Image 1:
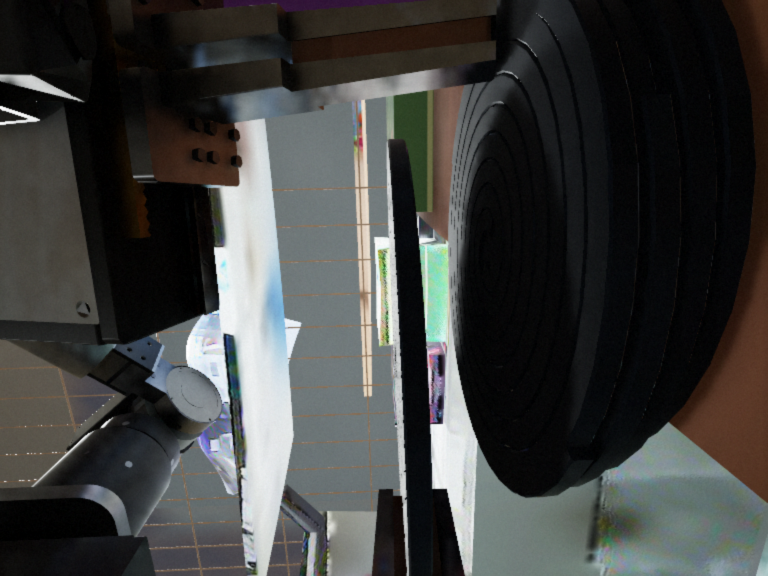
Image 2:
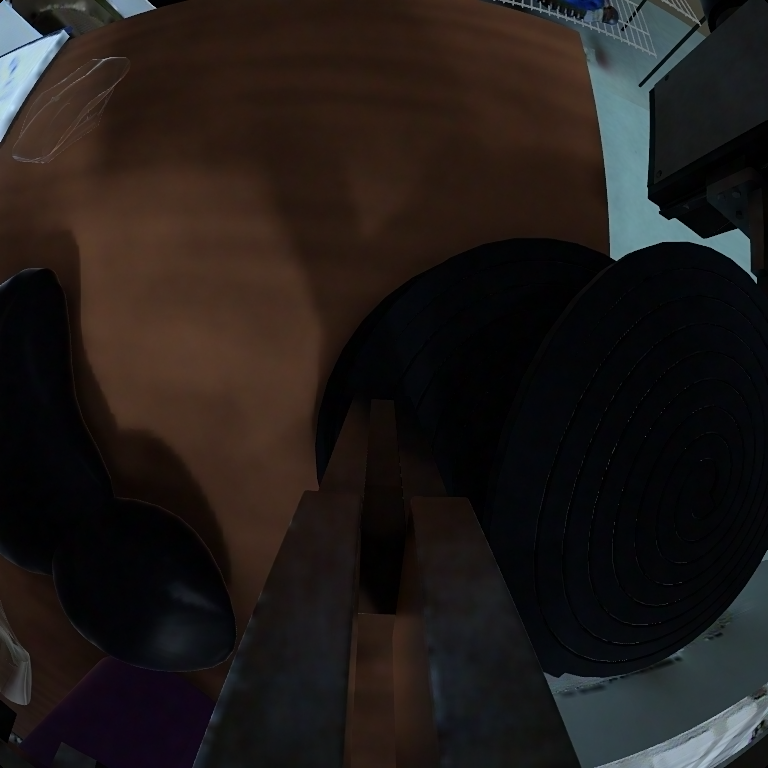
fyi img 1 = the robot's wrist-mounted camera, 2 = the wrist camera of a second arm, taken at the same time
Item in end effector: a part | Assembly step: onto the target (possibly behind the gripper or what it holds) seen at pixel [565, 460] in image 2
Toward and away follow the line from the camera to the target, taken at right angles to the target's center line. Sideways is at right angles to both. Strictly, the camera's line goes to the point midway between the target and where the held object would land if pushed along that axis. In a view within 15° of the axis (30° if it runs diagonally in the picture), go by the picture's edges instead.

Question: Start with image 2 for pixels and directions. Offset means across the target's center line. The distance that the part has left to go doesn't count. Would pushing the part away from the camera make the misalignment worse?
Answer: Yes

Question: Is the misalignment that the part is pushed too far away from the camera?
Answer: Yes

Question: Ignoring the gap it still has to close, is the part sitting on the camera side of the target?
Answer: No

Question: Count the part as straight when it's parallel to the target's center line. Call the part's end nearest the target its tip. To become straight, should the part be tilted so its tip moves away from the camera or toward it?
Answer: It should be tilted so its tip moves away from the camera.
